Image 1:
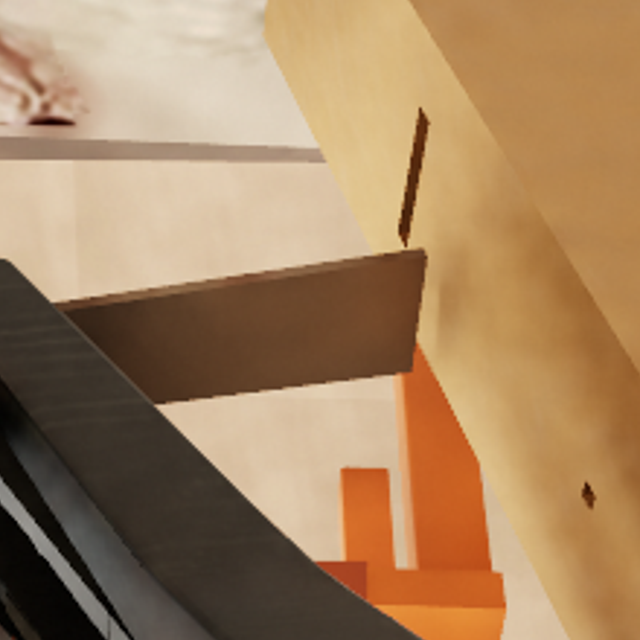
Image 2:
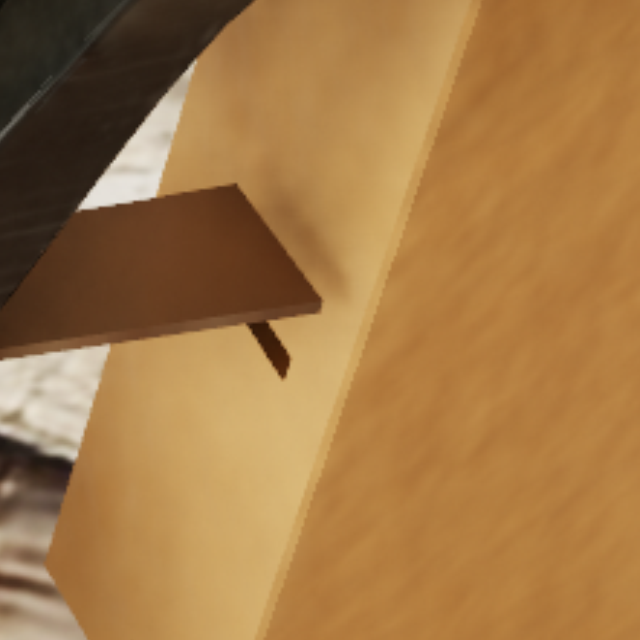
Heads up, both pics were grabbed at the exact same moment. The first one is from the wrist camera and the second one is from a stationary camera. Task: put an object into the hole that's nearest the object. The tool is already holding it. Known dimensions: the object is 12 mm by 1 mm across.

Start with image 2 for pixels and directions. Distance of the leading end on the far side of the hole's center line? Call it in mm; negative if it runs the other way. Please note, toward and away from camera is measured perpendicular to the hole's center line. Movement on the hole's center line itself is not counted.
-10.2

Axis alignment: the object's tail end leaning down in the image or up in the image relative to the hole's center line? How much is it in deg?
Down, 2 deg

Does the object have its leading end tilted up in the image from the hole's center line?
Yes

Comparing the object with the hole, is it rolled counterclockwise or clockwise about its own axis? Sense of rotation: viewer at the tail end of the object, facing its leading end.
Counterclockwise
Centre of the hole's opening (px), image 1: [413, 179]
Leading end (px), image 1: [417, 311]
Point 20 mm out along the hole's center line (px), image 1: [166, 213]
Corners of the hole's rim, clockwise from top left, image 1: [419, 105], [429, 122], [406, 250], [397, 233]
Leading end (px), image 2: [278, 247]
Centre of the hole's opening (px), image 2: [244, 303]
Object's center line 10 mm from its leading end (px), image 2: [141, 271]
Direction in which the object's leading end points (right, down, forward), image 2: [0.86, -0.15, 0.49]
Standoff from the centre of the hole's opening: 2.5 mm
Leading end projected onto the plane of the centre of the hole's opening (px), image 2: [311, 242]
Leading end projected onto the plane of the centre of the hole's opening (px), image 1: [448, 306]
